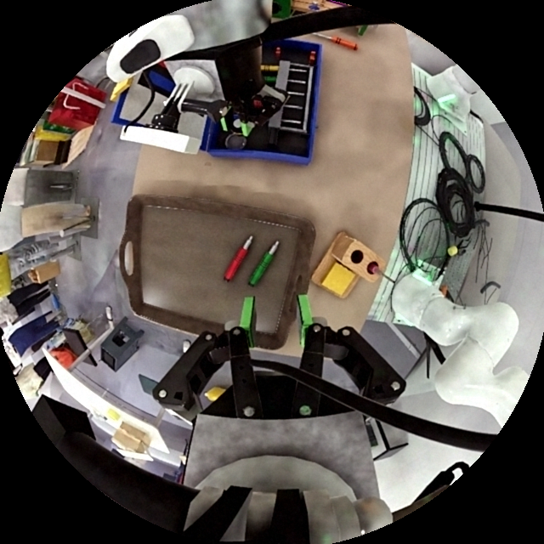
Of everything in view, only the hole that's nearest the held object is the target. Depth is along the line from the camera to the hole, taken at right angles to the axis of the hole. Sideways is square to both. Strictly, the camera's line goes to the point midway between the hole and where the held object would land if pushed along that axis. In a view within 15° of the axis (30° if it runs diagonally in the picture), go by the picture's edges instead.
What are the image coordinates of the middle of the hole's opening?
(235, 141)
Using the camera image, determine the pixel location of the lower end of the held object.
(241, 129)
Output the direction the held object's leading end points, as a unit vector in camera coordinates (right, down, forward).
[0.03, -0.30, 0.95]
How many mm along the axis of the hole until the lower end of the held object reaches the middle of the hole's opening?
Hard to tell at this size: probably 33 to 71 mm. A closer look would help.
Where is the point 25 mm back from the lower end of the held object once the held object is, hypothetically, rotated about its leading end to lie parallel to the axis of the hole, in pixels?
(238, 123)
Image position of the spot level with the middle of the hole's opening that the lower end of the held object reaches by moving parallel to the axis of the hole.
(245, 138)
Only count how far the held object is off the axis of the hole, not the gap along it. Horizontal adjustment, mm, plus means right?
-18.3 mm
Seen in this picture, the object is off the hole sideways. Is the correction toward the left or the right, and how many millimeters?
Toward the left, 18.3 mm
